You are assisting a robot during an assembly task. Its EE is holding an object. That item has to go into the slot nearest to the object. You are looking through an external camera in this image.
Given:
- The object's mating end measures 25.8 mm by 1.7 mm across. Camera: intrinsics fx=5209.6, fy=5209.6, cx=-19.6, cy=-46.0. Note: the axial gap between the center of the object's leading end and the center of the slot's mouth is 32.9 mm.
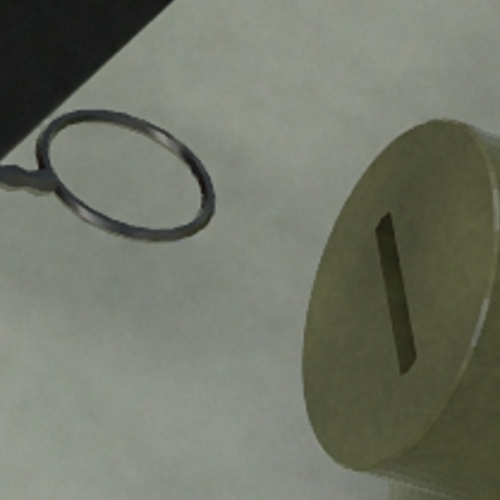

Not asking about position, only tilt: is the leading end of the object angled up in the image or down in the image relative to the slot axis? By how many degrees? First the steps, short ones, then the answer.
Leading end at (214, 191)
20 mm back along its center line: (76, 166)
If it were straight, that would be at (85, 151)
The difference has a component of 17.4 px down in the image
At about 7.46 px/mm, that's 17.4 / 7.46 = 2.3 mm
Its rear end leans asin(2.3 / 20) = 7° that way, so its leading end points up in the image
So: 7 degrees up
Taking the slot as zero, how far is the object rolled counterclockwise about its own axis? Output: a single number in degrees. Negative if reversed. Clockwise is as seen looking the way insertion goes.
6
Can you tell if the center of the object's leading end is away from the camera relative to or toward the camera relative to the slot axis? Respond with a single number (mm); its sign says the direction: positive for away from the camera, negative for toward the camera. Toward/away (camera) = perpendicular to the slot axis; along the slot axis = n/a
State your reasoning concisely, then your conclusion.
Leading end at (214, 191), slot at (395, 292)
Gap along the axis ≈ 32.9 mm
Pushed straight in, it lands at (419, 256)
Its miss has a component of 12.1 px toward the camera
Scale that way ≈ 3.41 px/mm
Offset = 12.1 / 3.41 = 3.5 mm
So: -3.5
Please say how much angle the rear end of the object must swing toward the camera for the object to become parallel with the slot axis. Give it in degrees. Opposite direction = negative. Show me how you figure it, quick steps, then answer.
If it were straight, the object would be seen about 64° from end-on
It's seen about 69° from end-on
Its rear end leans 69 - 64 = 5° away from the camera, so its leading end points toward the camera
So: 5
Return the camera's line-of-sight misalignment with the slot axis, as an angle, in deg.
62
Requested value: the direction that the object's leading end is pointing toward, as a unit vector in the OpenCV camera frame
[0.94, 0.18, 0.30]
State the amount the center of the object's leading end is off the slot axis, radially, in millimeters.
6.8
